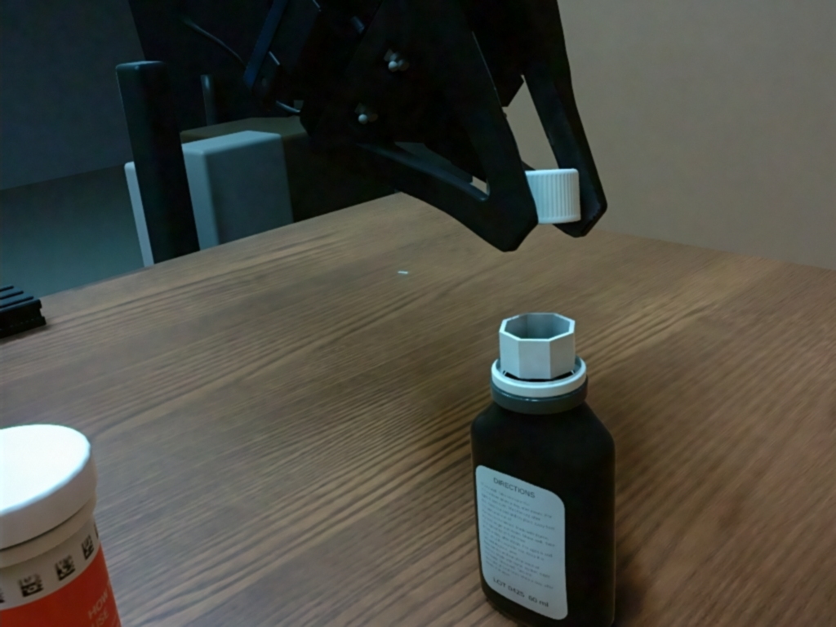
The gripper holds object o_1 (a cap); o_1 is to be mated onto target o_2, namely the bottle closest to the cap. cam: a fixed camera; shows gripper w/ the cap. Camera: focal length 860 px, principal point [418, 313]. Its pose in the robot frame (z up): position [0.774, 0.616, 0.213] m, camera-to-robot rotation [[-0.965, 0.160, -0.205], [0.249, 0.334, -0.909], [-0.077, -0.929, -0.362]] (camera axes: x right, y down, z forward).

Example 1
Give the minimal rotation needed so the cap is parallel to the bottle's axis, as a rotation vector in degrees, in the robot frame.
[-11, 4, 0]
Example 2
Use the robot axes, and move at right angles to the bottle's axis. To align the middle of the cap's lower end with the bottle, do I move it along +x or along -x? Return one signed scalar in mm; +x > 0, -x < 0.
6.2
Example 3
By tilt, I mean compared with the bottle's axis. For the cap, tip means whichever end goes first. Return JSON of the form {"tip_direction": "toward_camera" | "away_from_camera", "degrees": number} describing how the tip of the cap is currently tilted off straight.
{"tip_direction": "toward_camera", "degrees": 12}
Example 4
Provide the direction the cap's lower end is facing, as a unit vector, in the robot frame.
[0.07, 0.19, -0.98]
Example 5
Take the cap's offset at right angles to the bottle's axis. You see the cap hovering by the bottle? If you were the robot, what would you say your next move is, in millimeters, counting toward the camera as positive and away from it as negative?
+17.8 mm
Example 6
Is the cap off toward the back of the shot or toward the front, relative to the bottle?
Toward the back
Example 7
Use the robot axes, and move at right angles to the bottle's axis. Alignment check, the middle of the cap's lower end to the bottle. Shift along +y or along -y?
+y
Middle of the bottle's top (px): [537, 326]
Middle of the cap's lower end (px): [533, 221]
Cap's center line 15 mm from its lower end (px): [531, 174]
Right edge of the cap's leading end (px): [580, 219]
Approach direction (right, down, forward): [0.08, 0.93, 0.36]
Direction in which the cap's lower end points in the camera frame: [0.05, 0.98, 0.17]
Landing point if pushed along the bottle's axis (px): [535, 305]
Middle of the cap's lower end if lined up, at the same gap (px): [534, 237]
